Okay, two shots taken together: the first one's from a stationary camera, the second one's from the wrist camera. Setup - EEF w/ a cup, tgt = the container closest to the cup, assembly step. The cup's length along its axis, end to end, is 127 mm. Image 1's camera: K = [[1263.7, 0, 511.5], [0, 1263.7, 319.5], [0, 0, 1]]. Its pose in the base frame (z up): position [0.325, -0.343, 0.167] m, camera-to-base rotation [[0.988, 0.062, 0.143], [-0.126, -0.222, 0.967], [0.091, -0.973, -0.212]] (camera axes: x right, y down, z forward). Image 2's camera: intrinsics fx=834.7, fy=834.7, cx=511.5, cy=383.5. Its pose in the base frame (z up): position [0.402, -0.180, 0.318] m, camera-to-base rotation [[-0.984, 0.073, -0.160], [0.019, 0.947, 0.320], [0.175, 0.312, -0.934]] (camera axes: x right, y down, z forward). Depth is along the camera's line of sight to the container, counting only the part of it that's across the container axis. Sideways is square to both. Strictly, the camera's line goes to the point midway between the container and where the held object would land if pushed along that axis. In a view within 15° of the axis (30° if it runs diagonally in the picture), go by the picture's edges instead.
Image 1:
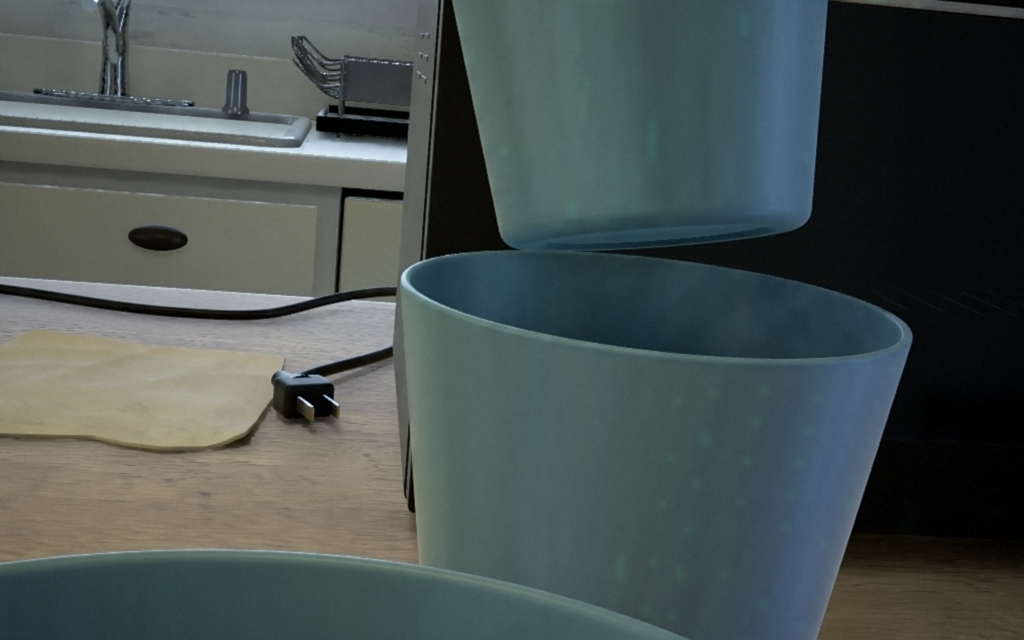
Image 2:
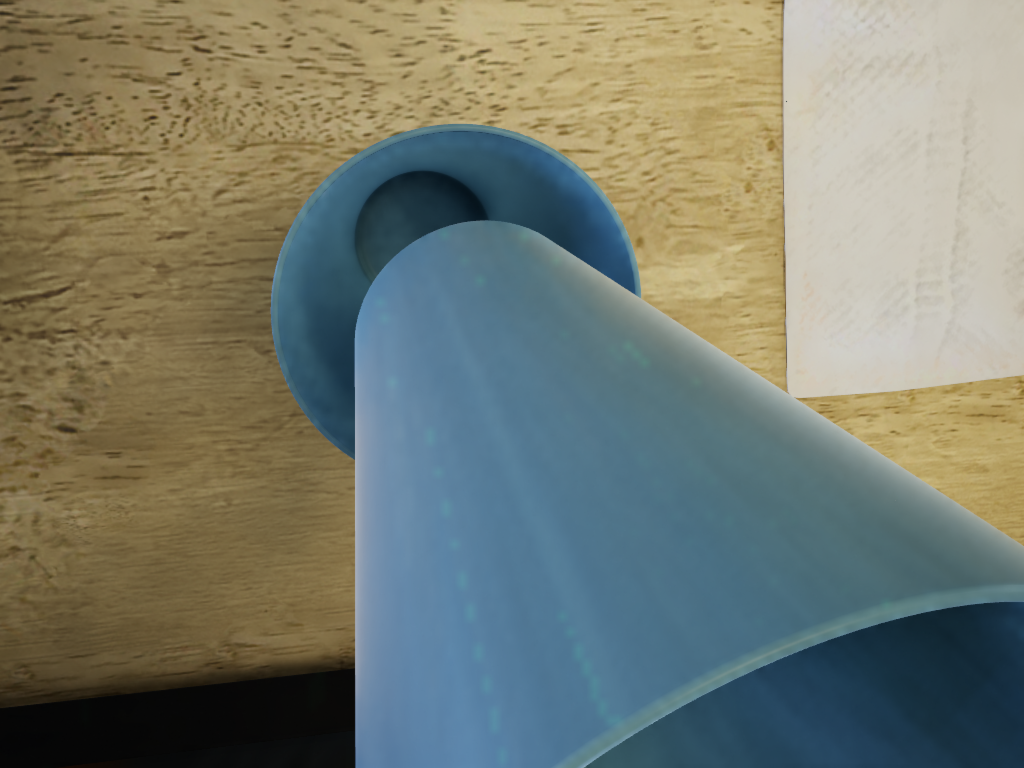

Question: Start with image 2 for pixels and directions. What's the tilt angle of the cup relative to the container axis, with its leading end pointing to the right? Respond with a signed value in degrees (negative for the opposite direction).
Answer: -1
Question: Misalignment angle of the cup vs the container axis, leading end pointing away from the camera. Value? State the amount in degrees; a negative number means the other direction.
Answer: -16
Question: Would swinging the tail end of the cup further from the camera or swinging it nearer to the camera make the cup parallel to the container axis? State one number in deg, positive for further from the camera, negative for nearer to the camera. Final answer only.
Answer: -16
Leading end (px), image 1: (654, 238)
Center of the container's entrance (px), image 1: (652, 296)
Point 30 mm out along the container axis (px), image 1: (672, 123)
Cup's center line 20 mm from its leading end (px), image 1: (647, 123)
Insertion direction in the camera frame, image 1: [-0.09, 0.97, 0.21]
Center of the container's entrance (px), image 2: (463, 318)
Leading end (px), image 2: (472, 328)
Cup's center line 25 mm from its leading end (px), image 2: (503, 387)
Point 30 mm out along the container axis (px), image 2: (481, 353)
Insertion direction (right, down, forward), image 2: [-0.18, -0.31, 0.93]
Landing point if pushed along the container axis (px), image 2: (466, 318)
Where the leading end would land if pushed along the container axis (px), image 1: (647, 295)
